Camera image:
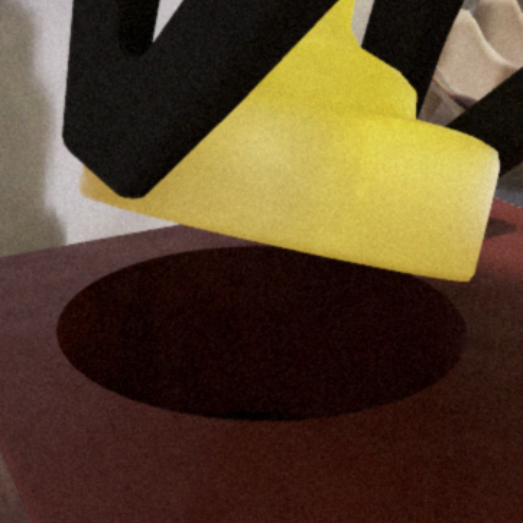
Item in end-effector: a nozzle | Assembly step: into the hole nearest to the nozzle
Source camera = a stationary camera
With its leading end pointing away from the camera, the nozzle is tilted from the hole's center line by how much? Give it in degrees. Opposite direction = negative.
-17
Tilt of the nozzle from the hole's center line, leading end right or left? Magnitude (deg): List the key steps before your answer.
Leading end at (266, 234)
20 mm back along its center line: (301, 89)
If it were straight, that would be at (265, 89)
The difference has a component of 37.3 px right
At about 7.72 px/mm, that's 37.3 / 7.72 = 4.8 mm
Its tail end leans asin(4.8 / 20) = 14° that way, so its leading end points left
So: 14° left
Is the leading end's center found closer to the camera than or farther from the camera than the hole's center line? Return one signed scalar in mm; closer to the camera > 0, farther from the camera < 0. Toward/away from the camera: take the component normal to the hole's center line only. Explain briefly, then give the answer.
Leading end at (266, 234), hole at (253, 317)
Gap along the axis ≈ 12.0 mm
Pushed straight in, it lands at (266, 313)
Its miss has a component of 4.1 px farther from the camera
Scale that way ≈ 2.87 px/mm
Offset = 4.1 / 2.87 = 1.4 mm
So: -1.4
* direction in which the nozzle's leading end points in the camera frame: [-0.20, 0.96, 0.18]
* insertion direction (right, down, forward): [0.09, 0.90, 0.42]
